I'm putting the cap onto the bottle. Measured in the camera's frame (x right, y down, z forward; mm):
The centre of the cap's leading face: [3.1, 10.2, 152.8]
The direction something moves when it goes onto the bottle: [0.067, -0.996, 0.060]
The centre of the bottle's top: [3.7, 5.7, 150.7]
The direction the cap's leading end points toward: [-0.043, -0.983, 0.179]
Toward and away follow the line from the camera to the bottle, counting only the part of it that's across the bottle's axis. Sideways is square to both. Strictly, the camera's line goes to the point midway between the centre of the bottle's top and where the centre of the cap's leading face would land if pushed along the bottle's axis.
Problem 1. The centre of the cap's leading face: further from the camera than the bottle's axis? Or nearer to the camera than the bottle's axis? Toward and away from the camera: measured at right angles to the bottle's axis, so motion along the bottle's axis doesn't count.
Further
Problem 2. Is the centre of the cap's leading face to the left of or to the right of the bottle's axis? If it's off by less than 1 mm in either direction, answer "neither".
neither
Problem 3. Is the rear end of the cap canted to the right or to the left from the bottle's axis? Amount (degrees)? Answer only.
6° right
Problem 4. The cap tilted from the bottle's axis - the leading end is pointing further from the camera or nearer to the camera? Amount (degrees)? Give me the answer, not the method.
7° further
